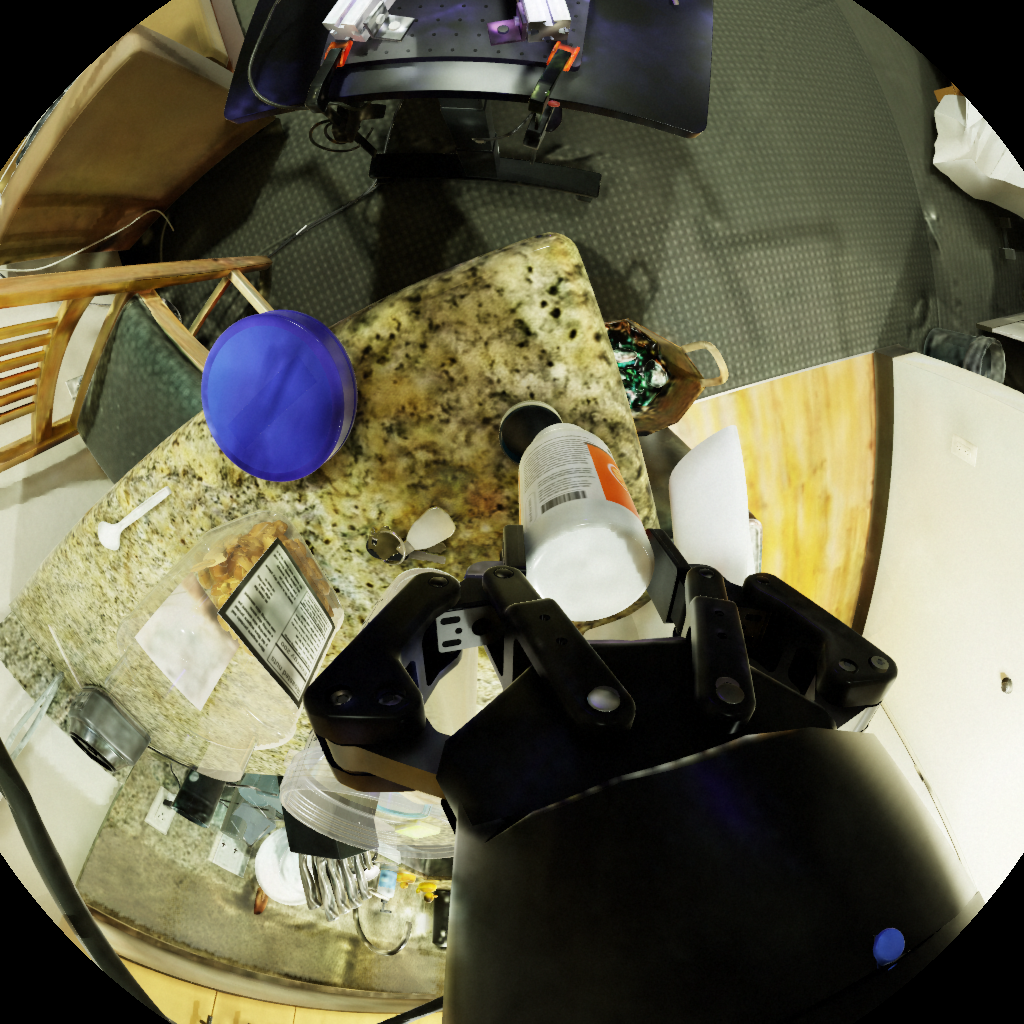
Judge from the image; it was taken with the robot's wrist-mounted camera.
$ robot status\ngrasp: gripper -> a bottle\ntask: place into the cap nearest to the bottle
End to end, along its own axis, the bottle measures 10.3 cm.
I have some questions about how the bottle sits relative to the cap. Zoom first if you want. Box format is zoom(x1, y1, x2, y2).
zoom(360, 350, 670, 660)
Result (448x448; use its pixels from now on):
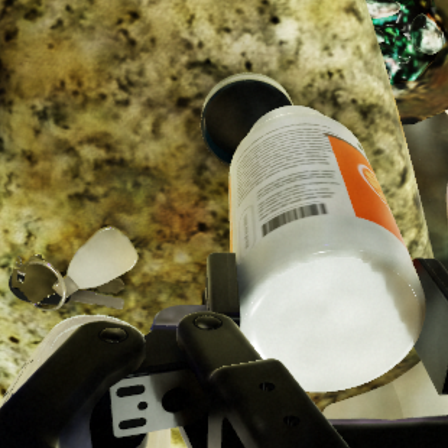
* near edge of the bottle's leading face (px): (285, 106)
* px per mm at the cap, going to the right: 2.4

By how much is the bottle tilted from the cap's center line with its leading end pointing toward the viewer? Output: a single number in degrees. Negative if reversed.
+5
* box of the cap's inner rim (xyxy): [203, 82, 293, 168]
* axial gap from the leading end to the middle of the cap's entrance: 15.8 mm
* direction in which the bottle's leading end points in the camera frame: [0.00, -0.56, 0.83]
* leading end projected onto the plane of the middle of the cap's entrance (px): (289, 135)

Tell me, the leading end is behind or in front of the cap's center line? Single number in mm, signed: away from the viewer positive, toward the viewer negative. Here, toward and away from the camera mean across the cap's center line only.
+7.1

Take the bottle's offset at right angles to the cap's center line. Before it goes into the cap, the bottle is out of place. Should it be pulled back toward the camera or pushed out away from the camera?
Pulled back
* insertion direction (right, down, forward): [0.02, -0.48, 0.88]
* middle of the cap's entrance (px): (248, 126)
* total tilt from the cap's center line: 5°
